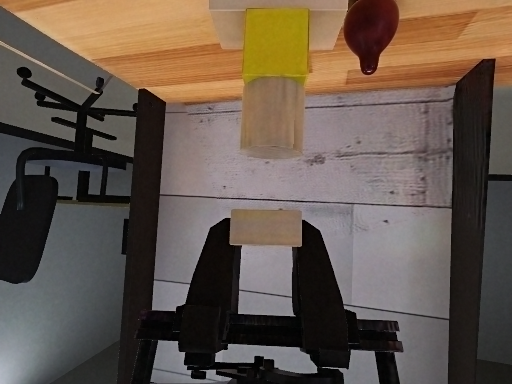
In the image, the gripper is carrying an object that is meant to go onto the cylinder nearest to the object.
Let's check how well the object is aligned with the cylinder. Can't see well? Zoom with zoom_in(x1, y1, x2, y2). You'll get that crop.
zoom_in(190, 120, 340, 270)
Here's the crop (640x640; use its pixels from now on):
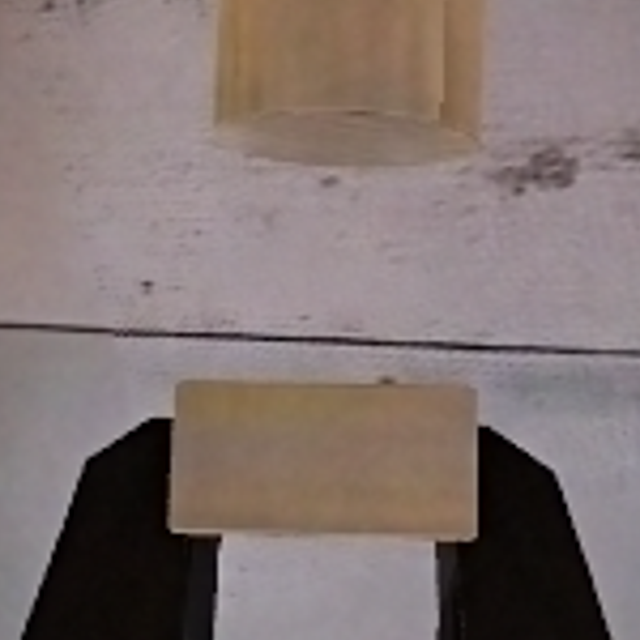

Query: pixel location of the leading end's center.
(328, 400)

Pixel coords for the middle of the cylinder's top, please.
(345, 145)

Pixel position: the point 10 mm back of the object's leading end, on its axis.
(326, 492)

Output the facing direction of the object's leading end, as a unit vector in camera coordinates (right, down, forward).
[0.03, -0.98, 0.20]

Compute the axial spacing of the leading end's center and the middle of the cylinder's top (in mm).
27.9 mm

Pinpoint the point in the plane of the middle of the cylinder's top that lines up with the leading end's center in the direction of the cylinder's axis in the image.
(339, 148)

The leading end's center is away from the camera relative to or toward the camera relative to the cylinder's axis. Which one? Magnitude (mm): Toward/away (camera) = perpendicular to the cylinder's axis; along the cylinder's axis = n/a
Can't tell exactly from this view: somewhere between 4.0 mm toward and 6.0 mm away. I'd look again from closer, or from another side.

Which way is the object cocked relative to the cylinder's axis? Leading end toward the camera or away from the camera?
away

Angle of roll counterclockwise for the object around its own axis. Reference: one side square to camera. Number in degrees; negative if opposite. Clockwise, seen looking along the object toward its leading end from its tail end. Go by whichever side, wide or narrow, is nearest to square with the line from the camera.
1.5
